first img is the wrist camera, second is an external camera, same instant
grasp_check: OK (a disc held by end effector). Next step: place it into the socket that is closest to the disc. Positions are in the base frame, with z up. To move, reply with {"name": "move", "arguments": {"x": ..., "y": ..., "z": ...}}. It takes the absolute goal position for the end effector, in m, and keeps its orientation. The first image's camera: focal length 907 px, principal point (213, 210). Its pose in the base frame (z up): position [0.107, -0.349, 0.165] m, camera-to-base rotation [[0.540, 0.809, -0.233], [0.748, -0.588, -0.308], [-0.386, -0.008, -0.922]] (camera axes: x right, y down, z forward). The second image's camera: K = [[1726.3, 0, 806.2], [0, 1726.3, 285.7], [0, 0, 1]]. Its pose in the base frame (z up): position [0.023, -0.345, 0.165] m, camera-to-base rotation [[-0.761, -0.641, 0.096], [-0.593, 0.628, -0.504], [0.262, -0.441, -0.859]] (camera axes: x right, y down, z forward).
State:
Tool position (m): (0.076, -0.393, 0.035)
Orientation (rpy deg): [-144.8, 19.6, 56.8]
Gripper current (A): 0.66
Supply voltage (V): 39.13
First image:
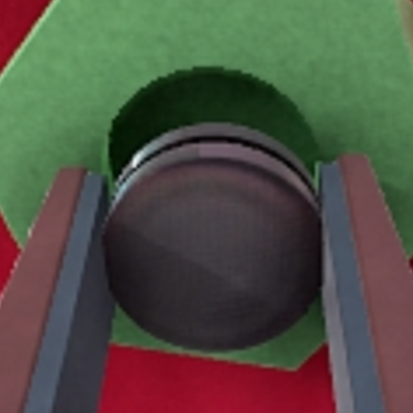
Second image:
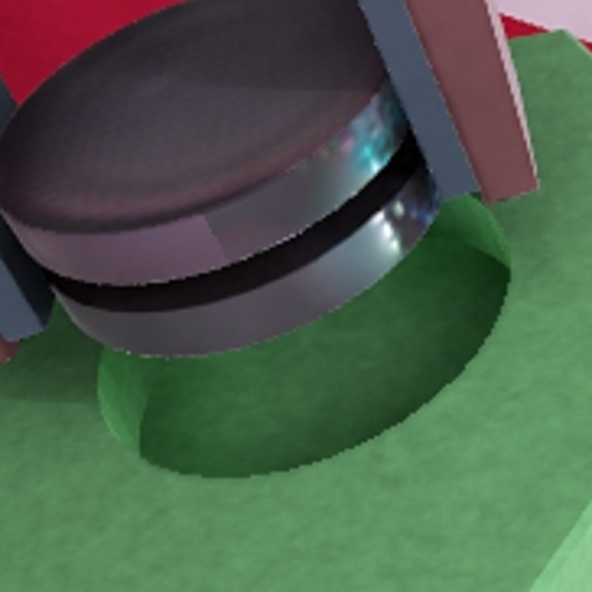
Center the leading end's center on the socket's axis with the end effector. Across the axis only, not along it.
{"name": "move", "arguments": {"x": 0.072, "y": -0.391, "z": 0.037}}
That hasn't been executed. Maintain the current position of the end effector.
{"name": "move", "arguments": {"x": 0.076, "y": -0.393, "z": 0.035}}
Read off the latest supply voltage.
39.13 V
